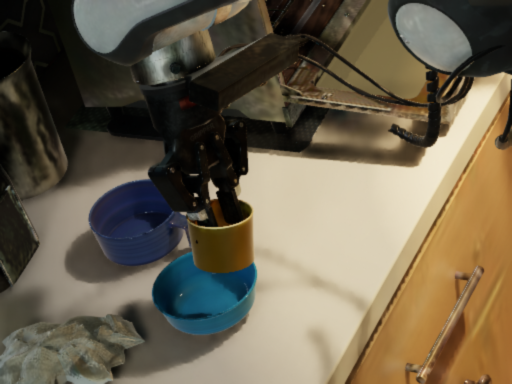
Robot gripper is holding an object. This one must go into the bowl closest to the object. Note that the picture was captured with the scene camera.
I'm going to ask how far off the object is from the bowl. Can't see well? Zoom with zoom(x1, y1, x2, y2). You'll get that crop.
zoom(80, 124, 340, 384)
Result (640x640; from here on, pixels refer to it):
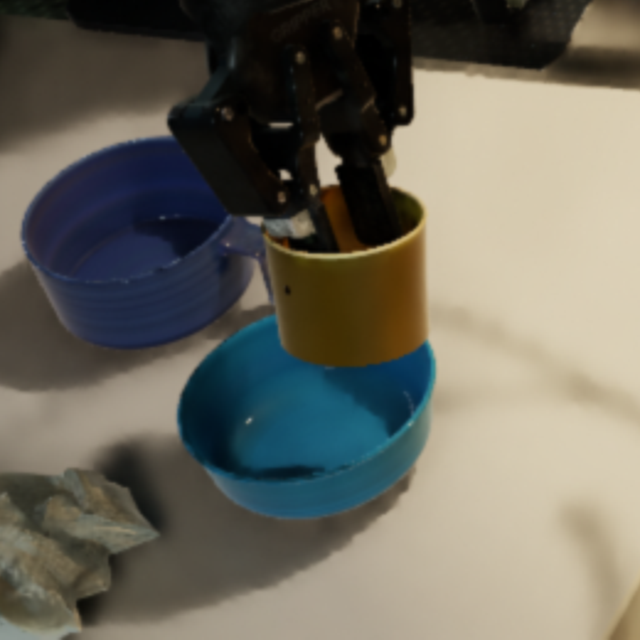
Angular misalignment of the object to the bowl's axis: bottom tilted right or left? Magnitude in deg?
10° left
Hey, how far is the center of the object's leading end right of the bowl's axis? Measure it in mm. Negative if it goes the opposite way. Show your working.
Bottom at (355, 333), bowl at (305, 389)
Gap along the axis ≈ 41.2 mm
Pushed straight in, it lands at (377, 404)
Its miss has a component of 63.9 px right
Scale that way ≈ 2.28 px/mm
Offset = 63.9 / 2.28 = 28.0 mm
So: 28.0
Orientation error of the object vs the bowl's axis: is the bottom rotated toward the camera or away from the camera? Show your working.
If it were straight, the object would be seen about 51° from end-on
It's seen about 63° from end-on
Its rear end leans 63 - 51 = 12° away from the camera, so its bottom points toward the camera
So: toward
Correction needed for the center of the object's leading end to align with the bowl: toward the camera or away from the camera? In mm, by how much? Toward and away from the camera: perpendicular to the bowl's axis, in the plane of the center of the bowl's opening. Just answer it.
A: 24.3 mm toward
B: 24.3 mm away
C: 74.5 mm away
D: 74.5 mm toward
B
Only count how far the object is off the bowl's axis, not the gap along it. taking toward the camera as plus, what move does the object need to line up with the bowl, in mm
-24.3 mm
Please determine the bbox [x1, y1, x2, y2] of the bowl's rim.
[181, 305, 429, 478]
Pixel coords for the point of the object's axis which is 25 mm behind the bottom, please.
(349, 282)
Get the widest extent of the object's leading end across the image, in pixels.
151
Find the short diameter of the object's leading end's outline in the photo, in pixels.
69
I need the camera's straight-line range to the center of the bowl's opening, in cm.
184.1 cm
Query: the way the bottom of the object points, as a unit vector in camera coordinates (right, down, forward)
[0.09, 0.90, 0.43]
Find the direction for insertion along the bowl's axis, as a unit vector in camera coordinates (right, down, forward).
[0.22, 0.77, 0.60]
